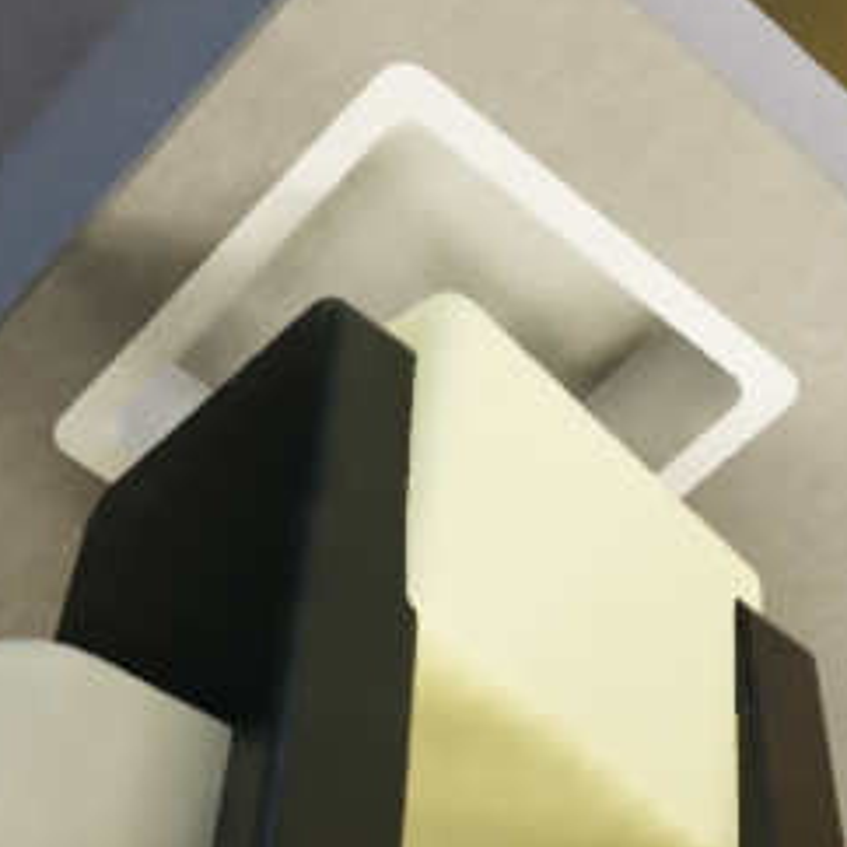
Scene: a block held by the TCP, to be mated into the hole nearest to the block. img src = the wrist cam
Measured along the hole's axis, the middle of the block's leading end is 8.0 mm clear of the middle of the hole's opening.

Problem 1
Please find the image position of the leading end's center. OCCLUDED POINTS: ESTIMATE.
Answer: (433, 530)

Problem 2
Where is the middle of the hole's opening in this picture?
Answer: (426, 412)

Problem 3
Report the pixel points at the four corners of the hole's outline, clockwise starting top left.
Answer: (405, 108), (753, 391), (443, 659), (98, 434)

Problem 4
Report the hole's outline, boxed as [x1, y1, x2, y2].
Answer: [98, 108, 753, 659]

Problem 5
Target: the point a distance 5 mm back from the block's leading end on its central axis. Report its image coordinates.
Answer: (424, 596)

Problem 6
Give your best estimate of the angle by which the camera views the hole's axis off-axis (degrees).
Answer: 34

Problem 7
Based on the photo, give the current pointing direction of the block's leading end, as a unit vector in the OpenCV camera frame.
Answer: [0.13, -0.70, 0.70]

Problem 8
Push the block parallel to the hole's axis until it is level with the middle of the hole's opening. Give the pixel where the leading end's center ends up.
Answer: (424, 451)

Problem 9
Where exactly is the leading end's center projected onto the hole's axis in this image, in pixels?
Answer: (435, 490)

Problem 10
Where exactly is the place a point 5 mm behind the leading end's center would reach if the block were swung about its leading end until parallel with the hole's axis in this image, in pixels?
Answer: (439, 585)

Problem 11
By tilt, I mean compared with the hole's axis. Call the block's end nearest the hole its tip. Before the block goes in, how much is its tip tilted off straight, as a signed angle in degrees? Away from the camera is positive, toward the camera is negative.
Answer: -9°

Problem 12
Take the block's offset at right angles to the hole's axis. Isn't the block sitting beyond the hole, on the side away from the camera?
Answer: Yes

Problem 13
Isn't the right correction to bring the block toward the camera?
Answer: Yes

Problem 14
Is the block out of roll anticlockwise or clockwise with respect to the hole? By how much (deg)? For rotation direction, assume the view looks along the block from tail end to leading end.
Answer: 6° clockwise

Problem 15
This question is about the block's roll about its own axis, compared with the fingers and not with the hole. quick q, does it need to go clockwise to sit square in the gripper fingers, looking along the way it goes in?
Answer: no

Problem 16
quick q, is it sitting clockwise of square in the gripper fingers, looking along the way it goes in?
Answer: yes

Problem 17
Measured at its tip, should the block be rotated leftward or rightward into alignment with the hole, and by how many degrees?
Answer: Leftward, 11°

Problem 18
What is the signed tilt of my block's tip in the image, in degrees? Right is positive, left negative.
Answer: 11°

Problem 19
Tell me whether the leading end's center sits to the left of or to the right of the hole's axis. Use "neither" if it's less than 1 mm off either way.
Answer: neither

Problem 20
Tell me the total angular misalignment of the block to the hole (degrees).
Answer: 14
